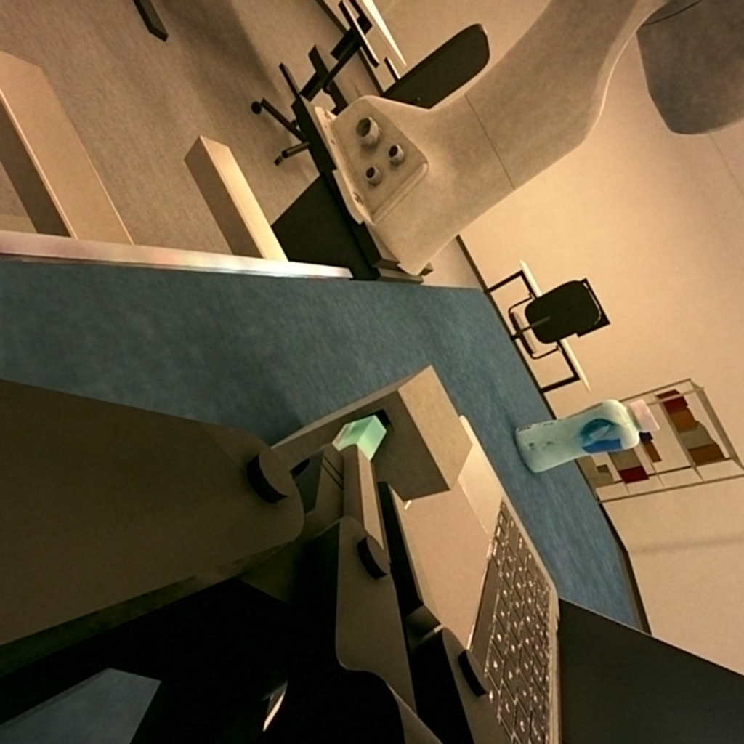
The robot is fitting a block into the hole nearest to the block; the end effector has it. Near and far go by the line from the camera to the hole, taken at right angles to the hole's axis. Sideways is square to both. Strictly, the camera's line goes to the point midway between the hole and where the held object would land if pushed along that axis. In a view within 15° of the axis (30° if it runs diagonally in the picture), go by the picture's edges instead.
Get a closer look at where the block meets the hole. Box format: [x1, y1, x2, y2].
[330, 380, 430, 480]
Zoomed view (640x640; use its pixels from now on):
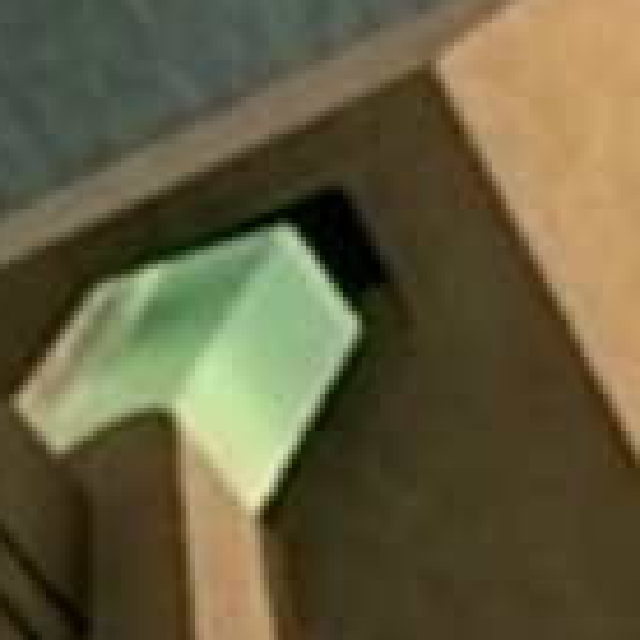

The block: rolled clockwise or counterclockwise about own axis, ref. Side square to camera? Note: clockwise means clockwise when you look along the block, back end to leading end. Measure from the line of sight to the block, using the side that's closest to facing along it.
Clockwise

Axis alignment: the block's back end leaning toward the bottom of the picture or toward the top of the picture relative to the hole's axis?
Down

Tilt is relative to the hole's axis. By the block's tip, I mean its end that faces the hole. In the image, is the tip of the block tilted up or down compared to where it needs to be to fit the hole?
up

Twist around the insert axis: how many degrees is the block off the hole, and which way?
3°, clockwise

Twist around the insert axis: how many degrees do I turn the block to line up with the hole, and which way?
3°, counterclockwise

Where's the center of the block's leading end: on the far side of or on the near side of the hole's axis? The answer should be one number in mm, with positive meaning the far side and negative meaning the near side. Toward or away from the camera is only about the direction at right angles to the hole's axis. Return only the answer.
-1.6

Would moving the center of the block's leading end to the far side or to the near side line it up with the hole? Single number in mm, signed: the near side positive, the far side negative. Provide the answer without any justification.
-1.6
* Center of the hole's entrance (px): [267, 300]
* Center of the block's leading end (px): [227, 303]
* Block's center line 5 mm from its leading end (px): [189, 363]
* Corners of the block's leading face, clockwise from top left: [96, 282], [290, 218], [365, 326], [169, 381]
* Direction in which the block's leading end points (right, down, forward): [0.39, -0.50, 0.77]
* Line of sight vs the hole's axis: 36°
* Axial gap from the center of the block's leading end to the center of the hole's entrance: 5.3 mm
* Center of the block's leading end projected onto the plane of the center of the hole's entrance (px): [271, 268]
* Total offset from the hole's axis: 2.0 mm
